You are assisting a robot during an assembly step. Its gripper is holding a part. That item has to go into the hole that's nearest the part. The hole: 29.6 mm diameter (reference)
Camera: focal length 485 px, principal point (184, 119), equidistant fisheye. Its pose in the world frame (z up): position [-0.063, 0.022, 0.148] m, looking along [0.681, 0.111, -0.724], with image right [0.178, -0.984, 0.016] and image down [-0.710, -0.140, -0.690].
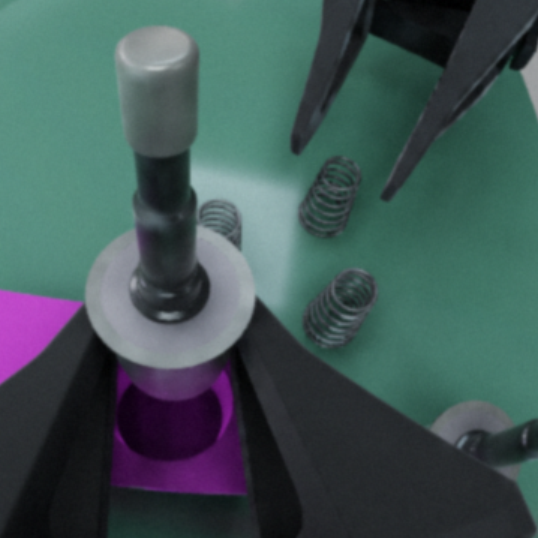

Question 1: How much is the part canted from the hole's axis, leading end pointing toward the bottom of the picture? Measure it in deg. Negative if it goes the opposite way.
+4.7
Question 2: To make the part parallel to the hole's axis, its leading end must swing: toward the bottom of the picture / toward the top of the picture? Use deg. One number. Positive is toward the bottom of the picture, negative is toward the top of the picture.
-4.7
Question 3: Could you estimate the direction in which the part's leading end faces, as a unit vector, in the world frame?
[-0.08, -0.04, -1.00]
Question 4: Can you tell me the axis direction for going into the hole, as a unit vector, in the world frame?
[0.00, 0.00, -1.00]
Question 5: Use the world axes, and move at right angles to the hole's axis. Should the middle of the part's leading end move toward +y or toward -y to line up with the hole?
-y
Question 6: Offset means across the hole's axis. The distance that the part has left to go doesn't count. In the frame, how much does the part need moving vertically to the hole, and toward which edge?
11.3 mm, toward the bottom edge
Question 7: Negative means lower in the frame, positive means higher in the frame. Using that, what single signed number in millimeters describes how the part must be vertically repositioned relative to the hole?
-11.3 mm
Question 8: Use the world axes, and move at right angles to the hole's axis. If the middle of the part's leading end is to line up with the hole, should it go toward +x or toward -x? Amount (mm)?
-x, 11.3 mm
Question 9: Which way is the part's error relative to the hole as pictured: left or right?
Right
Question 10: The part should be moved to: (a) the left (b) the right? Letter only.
a
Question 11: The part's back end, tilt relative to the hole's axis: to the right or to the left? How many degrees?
Left, 1.2°
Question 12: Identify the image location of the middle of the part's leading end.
(174, 352)
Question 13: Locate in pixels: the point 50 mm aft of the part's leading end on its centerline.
(166, 234)
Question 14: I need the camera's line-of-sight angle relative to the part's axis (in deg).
20.8°
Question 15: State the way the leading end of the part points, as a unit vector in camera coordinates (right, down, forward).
[0.01, 0.75, 0.67]
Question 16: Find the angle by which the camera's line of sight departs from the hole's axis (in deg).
10.6°
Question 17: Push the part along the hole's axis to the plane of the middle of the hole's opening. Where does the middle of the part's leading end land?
(174, 354)
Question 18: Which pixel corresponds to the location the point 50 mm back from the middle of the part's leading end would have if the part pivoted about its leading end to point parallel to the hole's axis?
(173, 257)
